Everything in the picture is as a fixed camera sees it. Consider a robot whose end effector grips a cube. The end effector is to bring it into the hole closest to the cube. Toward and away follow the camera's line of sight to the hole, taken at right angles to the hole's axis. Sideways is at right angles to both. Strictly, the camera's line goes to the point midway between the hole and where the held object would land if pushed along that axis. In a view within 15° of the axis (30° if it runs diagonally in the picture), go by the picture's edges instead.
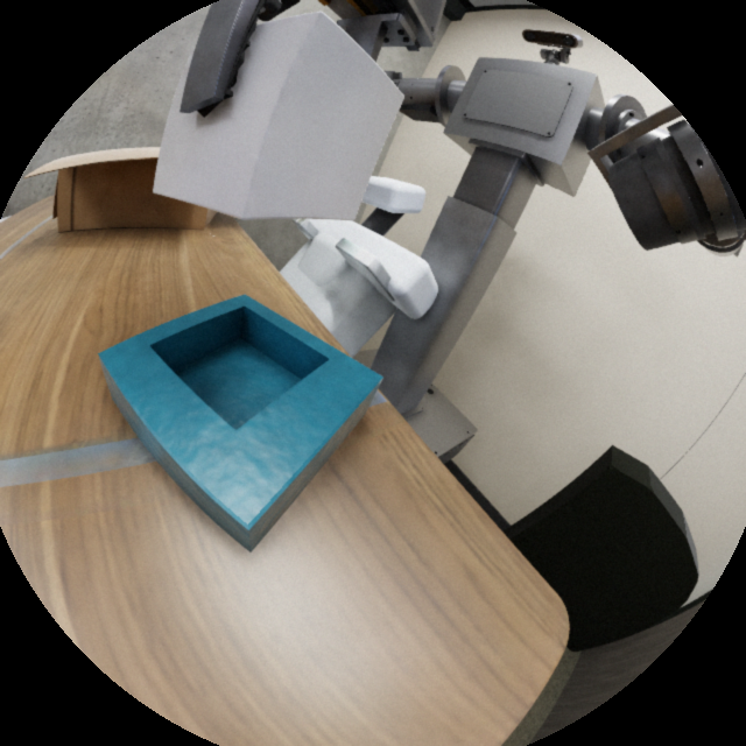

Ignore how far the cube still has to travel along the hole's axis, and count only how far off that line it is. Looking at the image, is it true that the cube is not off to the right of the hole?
Yes
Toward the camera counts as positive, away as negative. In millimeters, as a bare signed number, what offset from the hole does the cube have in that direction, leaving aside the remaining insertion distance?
-7.6
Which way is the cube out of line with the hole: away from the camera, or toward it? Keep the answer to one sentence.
It is out of line away from the camera.
